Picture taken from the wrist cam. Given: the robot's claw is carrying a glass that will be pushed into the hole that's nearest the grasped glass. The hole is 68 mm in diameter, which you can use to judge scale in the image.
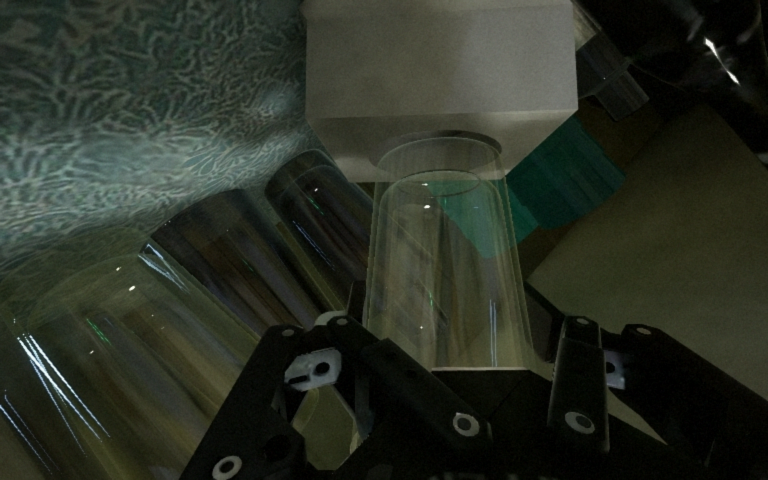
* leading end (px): (437, 162)
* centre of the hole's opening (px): (432, 157)
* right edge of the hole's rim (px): (500, 153)
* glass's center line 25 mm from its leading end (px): (438, 208)
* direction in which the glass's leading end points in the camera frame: [-0.01, -0.99, 0.15]
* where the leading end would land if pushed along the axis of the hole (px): (437, 157)

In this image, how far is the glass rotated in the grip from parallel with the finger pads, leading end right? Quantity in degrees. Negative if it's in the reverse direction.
-0.5

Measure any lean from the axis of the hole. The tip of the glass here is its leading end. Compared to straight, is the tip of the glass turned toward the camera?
No

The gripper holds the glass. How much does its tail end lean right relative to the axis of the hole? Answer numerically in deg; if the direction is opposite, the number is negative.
0.8
